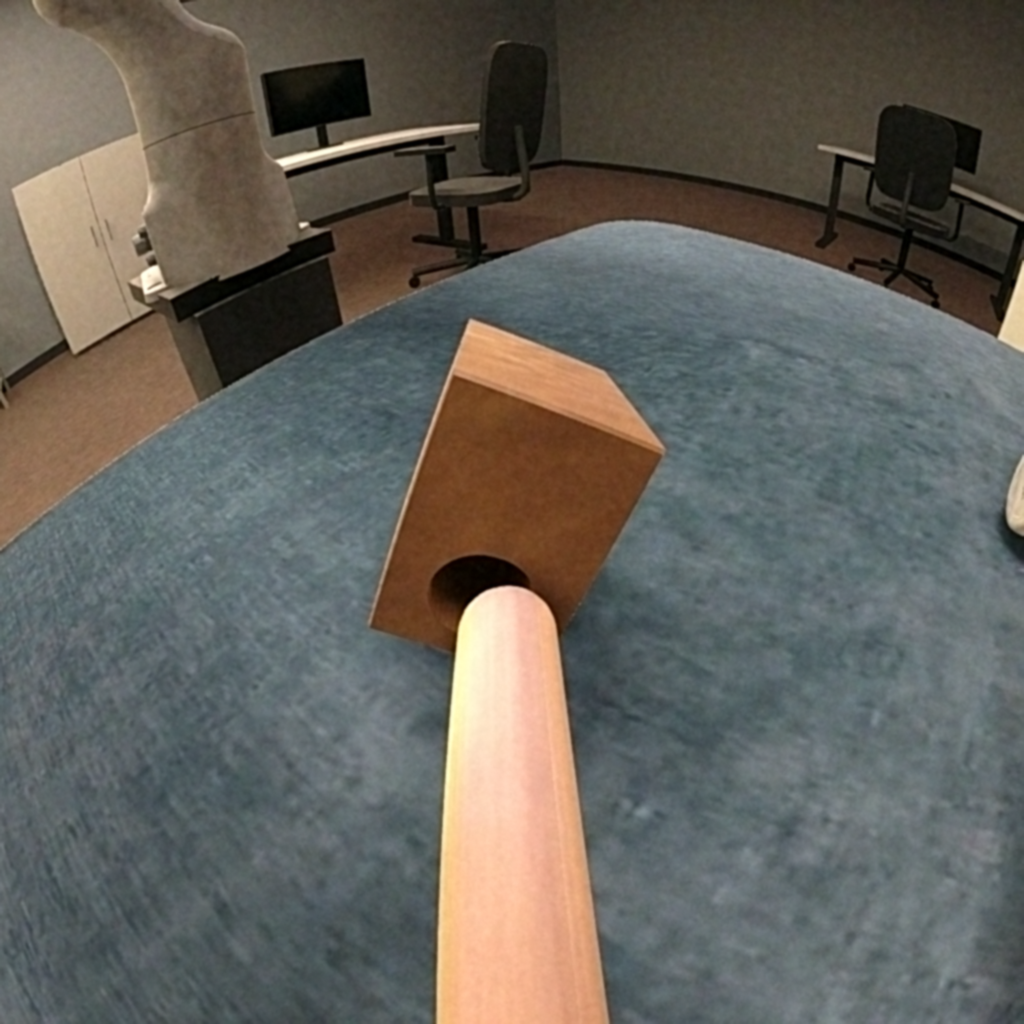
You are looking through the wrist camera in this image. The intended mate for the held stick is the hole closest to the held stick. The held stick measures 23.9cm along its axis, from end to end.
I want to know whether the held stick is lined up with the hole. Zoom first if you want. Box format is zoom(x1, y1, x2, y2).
zoom(330, 520, 730, 920)
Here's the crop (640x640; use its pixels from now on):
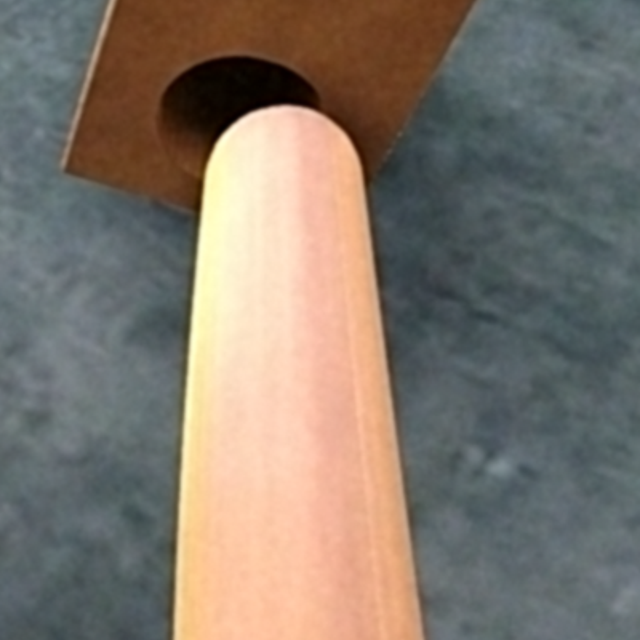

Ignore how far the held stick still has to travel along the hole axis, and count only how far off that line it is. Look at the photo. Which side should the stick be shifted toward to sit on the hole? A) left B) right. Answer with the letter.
A

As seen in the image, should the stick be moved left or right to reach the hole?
Left

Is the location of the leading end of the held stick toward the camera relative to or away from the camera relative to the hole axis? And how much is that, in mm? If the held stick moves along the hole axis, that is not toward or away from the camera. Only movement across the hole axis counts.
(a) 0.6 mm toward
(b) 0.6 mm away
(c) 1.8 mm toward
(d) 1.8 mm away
d

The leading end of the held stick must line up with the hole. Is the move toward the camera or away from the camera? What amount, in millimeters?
Toward, 1.8 mm

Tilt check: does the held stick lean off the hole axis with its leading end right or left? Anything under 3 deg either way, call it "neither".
neither

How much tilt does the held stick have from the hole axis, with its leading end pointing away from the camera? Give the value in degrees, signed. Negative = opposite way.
1

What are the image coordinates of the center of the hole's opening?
[241, 126]

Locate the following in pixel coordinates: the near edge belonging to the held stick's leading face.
[283, 97]

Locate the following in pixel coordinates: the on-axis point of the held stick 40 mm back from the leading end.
[303, 506]

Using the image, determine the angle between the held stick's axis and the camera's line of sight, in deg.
39 deg

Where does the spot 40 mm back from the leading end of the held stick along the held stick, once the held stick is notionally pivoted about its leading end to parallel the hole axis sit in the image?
[295, 512]
